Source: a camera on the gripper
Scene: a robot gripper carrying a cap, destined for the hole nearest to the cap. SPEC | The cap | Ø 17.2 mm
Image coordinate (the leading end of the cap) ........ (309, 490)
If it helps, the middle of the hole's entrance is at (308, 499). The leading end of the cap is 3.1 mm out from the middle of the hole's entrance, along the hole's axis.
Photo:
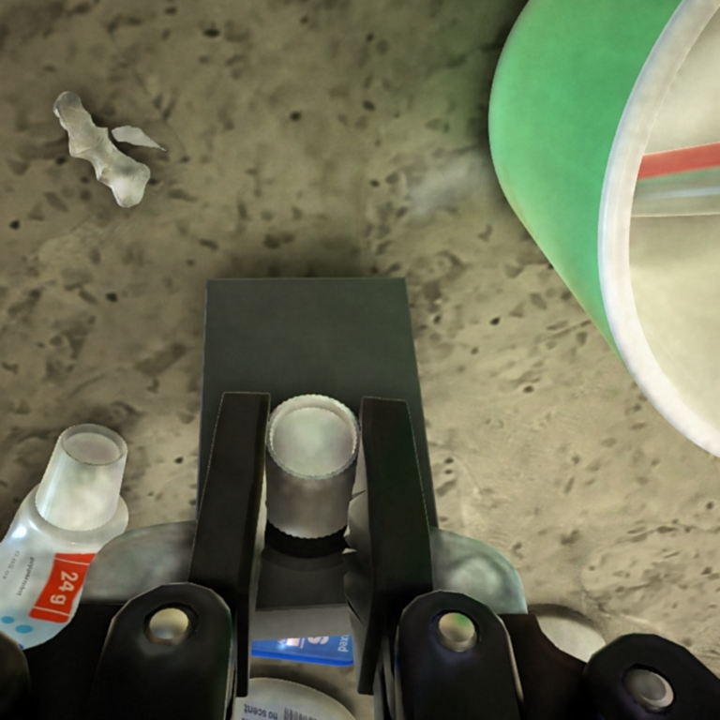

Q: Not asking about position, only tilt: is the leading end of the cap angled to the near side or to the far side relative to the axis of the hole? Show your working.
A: If it were straight, the cap would be seen about 22° from end-on
It's seen about 26° from end-on
Its rear end leans 26 - 22 = 4° to the far side, so its leading end points to the near side
Final answer: near side
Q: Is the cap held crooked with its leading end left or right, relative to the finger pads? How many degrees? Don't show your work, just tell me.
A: 1° right
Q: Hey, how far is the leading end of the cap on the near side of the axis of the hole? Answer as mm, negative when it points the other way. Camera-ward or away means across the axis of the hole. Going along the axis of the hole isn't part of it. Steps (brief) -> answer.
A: Leading end at (309, 490), hole at (308, 499)
Gap along the axis ≈ 3.1 mm
Pushed straight in, it lands at (309, 497)
Its miss has a component of 1.7 px to the far side
Scale that way ≈ 5.67 px/mm
Offset = 1.7 / 5.67 = 0.3 mm
Final answer: -0.3
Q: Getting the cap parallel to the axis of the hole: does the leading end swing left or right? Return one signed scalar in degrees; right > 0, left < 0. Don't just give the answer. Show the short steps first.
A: Leading end at (309, 490)
10 mm back along its center line: (312, 461)
If it were straight, that would be at (311, 465)
The difference has a component of 0.6 px right
At about 6.56 px/mm, that's 0.6 / 6.56 = 0.1 mm
Its rear end leans asin(0.1 / 10) = 1° that way, so its leading end points left
Final answer: 1
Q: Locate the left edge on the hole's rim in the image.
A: (247, 495)
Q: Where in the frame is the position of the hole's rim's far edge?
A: (312, 443)
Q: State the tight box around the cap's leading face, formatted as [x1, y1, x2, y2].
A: [256, 444, 361, 540]
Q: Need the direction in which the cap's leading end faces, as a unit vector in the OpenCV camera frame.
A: [-0.09, 0.59, 0.80]
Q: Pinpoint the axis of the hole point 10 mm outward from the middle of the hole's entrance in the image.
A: (309, 475)
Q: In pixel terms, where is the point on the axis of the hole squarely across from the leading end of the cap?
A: (308, 492)
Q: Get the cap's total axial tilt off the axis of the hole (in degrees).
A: 4
